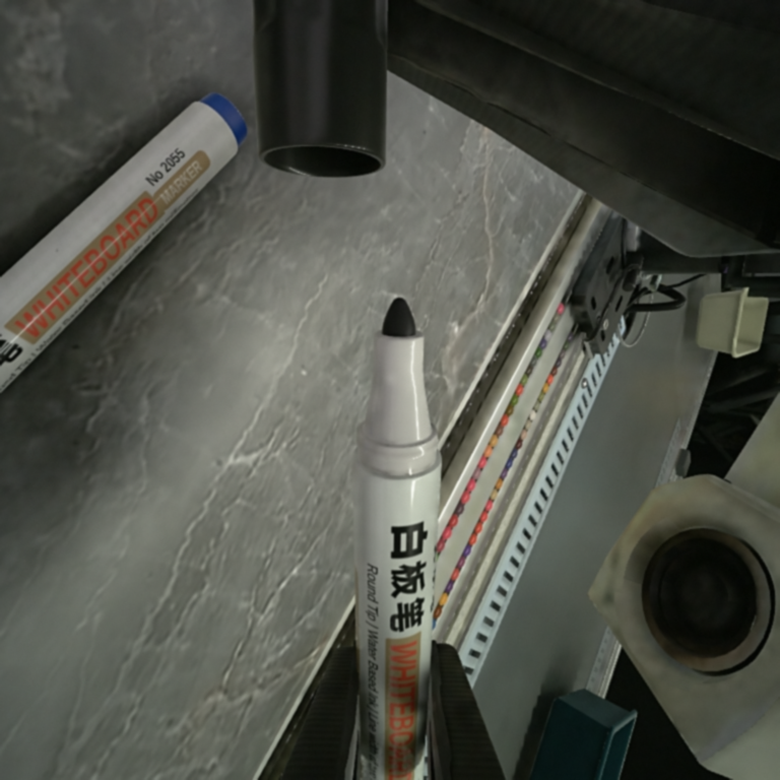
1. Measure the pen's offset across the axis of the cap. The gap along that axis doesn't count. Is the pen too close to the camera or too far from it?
Too far
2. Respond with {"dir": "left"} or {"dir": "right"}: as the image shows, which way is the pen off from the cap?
{"dir": "right"}
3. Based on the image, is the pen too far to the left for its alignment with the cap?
No
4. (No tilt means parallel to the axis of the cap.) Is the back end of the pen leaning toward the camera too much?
No
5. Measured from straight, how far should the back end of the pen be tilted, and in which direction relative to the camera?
5.9°, toward the camera
